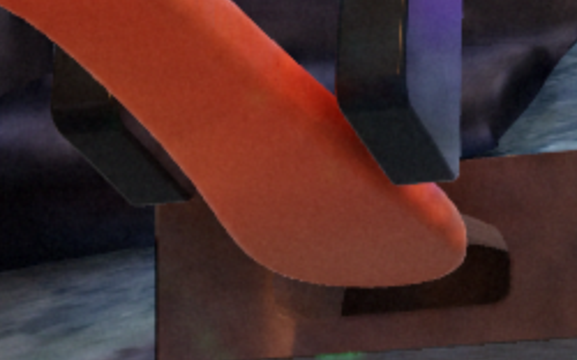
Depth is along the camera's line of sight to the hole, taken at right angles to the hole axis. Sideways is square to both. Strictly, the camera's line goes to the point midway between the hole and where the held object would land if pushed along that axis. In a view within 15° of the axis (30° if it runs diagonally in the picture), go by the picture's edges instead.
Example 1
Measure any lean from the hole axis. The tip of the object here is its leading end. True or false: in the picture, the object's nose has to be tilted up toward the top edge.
True

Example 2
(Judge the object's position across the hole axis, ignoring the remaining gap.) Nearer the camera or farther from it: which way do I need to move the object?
Farther from it.

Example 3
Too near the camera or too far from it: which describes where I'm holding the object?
Too near the camera.
